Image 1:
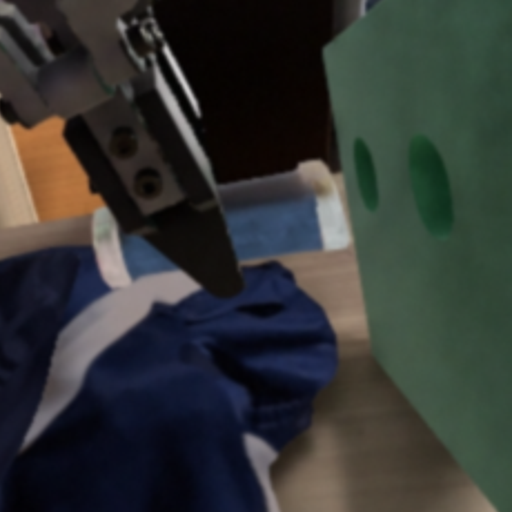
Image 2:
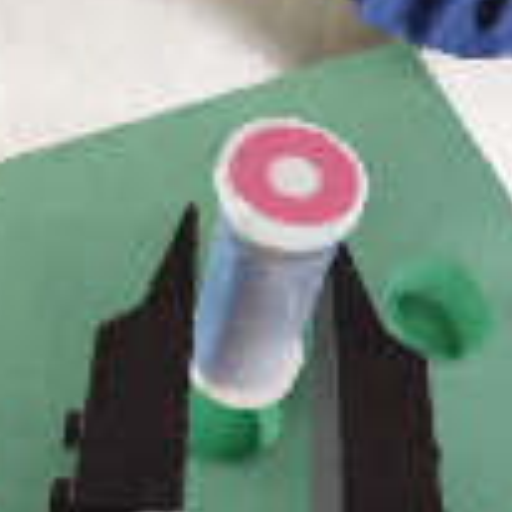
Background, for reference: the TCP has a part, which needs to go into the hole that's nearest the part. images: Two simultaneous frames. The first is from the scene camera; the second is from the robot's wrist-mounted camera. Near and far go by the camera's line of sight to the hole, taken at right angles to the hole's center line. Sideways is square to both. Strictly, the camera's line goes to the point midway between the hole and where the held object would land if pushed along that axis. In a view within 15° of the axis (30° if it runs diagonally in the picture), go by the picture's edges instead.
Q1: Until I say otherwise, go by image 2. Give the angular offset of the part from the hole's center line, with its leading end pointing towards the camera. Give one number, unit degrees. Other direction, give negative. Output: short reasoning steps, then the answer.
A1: If it were straight, the part would be seen about 22° from end-on
It's seen about 29° from end-on
Its back end leans 29 - 22 = 7° away from the camera, so its leading end points towards the camera
So: 7

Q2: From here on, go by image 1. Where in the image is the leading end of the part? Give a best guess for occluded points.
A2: (335, 202)

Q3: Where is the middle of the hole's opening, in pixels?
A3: (428, 186)

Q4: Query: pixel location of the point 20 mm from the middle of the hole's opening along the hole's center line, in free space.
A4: (331, 195)

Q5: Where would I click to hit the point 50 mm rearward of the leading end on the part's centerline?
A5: (129, 242)

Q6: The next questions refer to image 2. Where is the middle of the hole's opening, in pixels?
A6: (220, 404)

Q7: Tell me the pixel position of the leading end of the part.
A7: (239, 357)

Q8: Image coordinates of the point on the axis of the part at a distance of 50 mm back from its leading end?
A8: (295, 195)

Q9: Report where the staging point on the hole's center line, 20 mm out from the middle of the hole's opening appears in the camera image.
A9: (236, 368)

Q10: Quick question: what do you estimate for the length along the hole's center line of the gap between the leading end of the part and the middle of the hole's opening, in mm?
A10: 19.2 mm

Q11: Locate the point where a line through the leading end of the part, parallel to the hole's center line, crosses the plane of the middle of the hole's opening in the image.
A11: (224, 392)

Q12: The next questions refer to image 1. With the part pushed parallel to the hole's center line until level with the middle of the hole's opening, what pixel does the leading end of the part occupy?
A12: (427, 193)

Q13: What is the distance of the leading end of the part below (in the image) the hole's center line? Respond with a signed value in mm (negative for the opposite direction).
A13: 1.6
